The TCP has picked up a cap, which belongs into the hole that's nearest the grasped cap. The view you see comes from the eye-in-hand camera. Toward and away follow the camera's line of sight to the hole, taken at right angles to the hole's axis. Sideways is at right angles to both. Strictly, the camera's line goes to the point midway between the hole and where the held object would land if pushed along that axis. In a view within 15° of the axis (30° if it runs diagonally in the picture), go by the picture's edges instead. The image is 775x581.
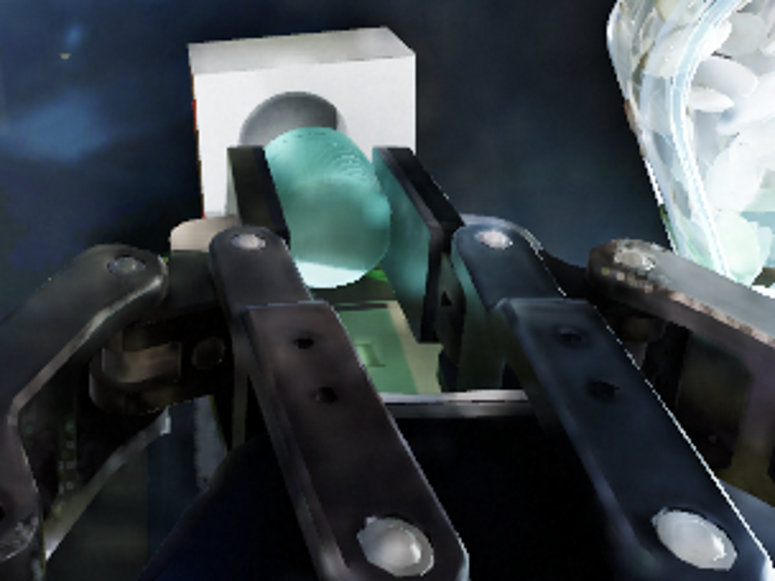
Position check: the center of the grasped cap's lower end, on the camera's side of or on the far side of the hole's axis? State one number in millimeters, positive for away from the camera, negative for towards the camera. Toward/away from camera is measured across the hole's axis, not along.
-2

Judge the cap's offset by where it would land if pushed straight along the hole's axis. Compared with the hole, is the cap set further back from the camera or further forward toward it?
Further forward
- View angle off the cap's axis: 32 deg

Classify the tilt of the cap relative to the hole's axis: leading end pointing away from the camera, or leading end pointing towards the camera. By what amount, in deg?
5 deg towards

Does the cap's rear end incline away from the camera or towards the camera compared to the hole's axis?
Away
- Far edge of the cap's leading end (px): (329, 225)
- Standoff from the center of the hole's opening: 23 mm
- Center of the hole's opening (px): (293, 144)
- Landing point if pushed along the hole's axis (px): (292, 137)
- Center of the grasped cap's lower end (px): (310, 179)

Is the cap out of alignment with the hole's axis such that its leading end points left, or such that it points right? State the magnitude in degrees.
2 deg right
